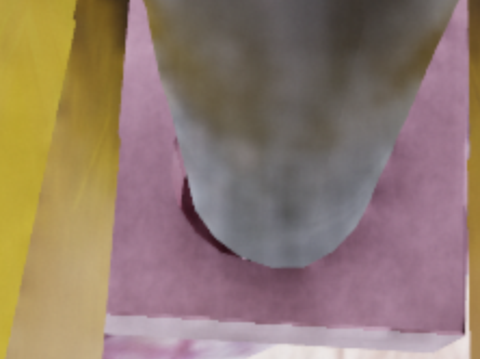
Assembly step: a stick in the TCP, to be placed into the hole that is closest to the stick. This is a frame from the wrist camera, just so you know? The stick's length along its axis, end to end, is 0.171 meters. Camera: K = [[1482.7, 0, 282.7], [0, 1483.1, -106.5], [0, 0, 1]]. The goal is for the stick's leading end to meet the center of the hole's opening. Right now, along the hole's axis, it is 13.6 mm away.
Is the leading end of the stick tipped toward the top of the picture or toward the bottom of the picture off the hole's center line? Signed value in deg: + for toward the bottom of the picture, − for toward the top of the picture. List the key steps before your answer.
Leading end at (281, 174)
50 mm back along its center line: (289, 76)
If it were straight, that would be at (293, 74)
The difference has a component of 1.8 px toward the bottom of the picture
At about 11.12 px/mm, that's 1.8 / 11.12 = 0.2 mm
Its tail end leans asin(0.2 / 50) = 0° that way
Answer: 0

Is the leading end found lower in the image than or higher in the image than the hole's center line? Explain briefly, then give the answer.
Leading end at (281, 174), hole at (262, 168)
Gap along the axis ≈ 13.6 mm
Pushed straight in, it lands at (278, 192)
Its miss has a component of 24.8 px toward the bottom of the picture
Scale that way ≈ 7.81 px/mm
Offset = 24.8 / 7.81 = 3.2 mm
Answer: Lower

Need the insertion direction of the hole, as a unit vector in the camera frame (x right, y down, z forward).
[-0.02, 0.35, 0.94]

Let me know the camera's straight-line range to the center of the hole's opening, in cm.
19.4 cm

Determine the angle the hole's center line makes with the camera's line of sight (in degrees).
10

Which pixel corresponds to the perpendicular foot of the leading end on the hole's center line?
(263, 147)

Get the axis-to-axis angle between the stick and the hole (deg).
0
